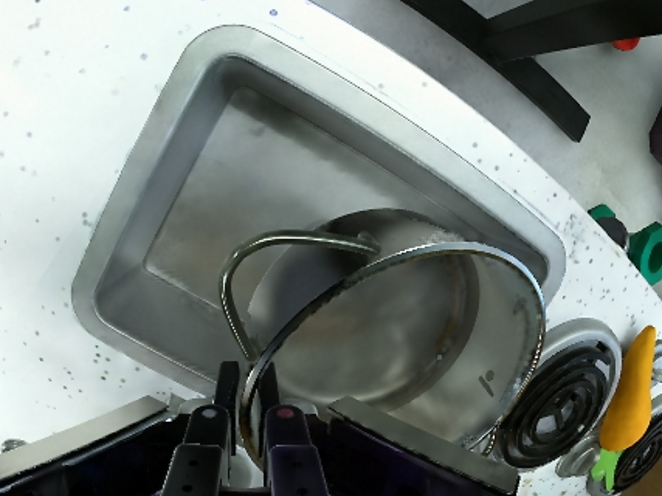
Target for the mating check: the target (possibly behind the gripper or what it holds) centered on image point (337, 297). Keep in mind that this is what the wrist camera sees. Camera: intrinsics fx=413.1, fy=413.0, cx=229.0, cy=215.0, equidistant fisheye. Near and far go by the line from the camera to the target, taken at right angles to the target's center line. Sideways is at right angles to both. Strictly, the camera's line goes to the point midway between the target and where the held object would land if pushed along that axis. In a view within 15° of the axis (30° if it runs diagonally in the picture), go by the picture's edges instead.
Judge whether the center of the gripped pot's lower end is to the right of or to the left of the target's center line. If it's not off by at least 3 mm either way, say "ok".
Right
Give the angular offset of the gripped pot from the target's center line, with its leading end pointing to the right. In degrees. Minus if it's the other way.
-4
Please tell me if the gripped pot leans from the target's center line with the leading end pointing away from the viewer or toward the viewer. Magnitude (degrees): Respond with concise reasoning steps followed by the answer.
Leading end at (362, 316)
50 mm back along its center line: (400, 382)
If it were straight, that would be at (388, 374)
The difference has a component of 14.0 px away from the viewer
At about 1.9 px/mm, that's 14.0 / 1.9 = 7.4 mm
Its back end leans asin(7.4 / 50) = 9° that way, so its leading end points toward the viewer
So: 9 deg toward
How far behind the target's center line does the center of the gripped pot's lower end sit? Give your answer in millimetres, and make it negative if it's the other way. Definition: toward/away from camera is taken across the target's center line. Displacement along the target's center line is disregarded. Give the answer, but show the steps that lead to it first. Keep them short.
Leading end at (362, 316), target at (337, 297)
Gap along the axis ≈ 13.7 mm
Pushed straight in, it lands at (357, 305)
Its miss has a component of 14.9 px away from the viewer
Scale that way ≈ 1.69 px/mm
Offset = 14.9 / 1.69 = 8.8 mm
So: 8.8
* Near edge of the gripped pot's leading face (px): (326, 229)
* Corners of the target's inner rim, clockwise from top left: (218, 44), (555, 265), (402, 459), (85, 312)
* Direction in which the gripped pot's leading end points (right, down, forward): [-0.04, -0.32, 0.95]
